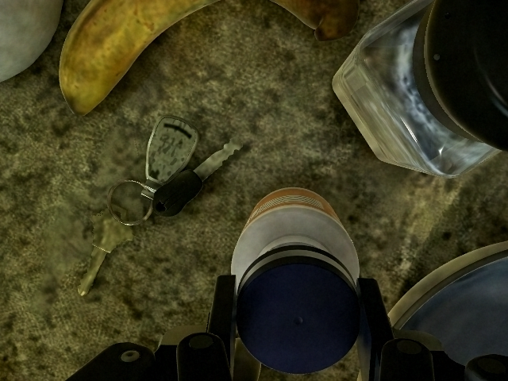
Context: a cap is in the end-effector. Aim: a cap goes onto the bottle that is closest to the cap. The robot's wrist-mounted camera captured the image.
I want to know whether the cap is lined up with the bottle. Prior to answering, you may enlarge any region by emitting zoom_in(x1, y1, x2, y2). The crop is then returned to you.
zoom_in(200, 200, 380, 380)
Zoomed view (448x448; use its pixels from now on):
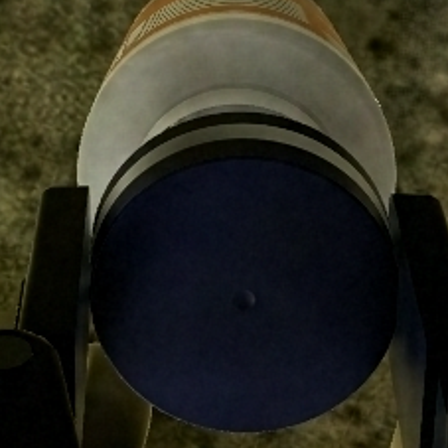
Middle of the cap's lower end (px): (240, 248)
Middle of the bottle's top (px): (237, 214)
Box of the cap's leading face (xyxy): [92, 110, 390, 378]
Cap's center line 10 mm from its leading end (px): (243, 286)
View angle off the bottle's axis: 16°
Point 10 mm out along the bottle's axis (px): (237, 236)
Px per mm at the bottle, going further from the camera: 6.9
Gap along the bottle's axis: 8.1 mm

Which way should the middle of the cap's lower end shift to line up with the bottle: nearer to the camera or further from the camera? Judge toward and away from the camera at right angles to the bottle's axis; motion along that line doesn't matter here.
Nearer

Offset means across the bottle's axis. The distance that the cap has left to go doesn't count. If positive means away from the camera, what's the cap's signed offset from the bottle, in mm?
+2.4 mm

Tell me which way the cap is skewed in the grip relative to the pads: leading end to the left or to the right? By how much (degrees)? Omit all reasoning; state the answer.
1° left

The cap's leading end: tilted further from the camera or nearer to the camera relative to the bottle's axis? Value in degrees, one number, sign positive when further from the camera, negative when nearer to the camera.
-10

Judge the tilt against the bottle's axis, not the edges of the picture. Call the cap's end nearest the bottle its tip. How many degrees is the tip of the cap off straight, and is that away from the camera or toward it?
10°, toward the camera

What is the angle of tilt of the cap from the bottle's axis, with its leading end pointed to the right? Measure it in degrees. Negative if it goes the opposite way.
-1

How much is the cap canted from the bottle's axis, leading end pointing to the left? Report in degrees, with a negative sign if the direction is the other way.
1
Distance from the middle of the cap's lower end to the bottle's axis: 2.4 mm
